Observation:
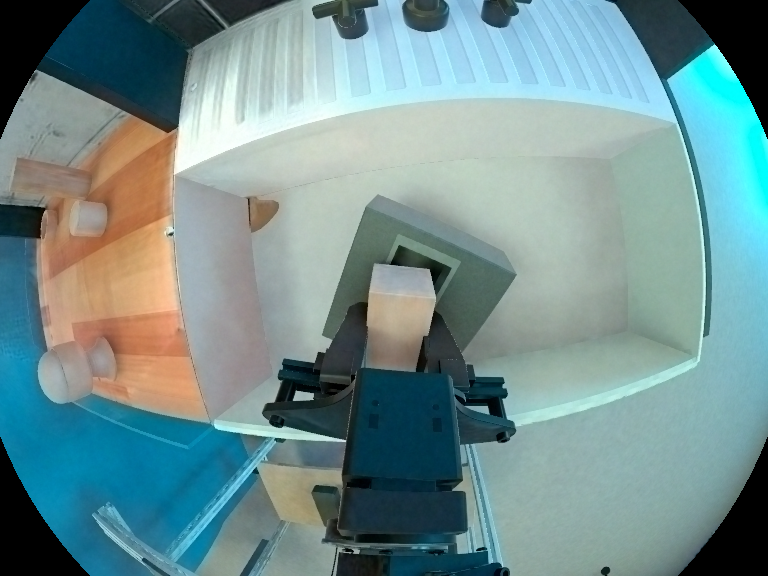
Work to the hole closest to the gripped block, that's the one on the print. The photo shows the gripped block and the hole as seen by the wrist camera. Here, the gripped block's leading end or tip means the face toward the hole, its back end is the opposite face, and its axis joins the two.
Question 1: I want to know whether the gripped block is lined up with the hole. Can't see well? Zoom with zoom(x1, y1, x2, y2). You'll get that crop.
zoom(320, 180, 510, 370)
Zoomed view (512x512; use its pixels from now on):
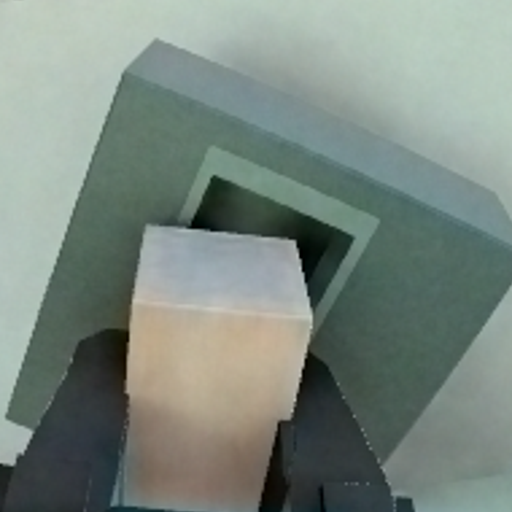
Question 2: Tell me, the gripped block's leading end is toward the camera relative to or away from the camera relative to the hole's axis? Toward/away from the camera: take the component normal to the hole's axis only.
away
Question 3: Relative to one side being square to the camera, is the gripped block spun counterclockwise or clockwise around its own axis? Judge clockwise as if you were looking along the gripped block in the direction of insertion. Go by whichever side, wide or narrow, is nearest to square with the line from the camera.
clockwise
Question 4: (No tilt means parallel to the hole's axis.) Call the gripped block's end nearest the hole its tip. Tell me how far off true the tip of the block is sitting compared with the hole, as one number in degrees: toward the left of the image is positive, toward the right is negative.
7°
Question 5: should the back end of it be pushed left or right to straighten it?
left
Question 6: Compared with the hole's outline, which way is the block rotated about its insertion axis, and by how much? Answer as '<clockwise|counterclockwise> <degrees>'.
counterclockwise 16
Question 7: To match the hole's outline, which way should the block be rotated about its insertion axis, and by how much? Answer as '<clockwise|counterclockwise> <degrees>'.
clockwise 16
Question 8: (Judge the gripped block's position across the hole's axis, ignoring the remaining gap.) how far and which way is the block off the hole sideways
3 mm left
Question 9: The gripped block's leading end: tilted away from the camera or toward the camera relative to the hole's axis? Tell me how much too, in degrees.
1 degree away
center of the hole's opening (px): (223, 328)
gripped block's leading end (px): (203, 360)
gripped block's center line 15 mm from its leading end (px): (203, 404)
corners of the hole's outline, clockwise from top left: (212, 173), (356, 236), (231, 452), (111, 404)
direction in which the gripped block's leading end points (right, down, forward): [0.04, -0.49, 0.87]
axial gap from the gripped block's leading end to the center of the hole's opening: 3 mm
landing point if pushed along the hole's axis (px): (205, 351)
